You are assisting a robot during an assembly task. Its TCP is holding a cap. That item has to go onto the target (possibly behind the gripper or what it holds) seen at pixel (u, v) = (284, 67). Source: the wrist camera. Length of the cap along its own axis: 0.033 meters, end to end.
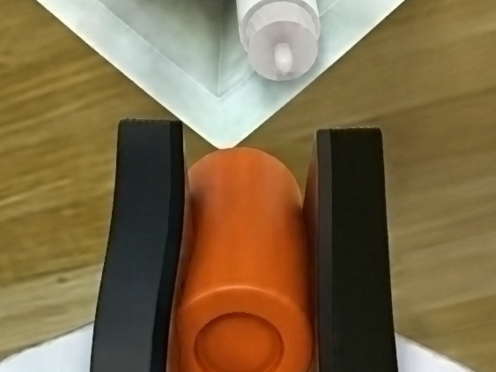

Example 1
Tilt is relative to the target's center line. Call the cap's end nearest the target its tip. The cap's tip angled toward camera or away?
away
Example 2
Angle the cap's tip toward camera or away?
toward
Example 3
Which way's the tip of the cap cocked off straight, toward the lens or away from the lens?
Away
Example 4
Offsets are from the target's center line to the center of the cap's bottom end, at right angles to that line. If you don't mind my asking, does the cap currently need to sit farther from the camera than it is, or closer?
farther
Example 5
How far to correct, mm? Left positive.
-7 mm
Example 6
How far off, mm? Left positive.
7 mm
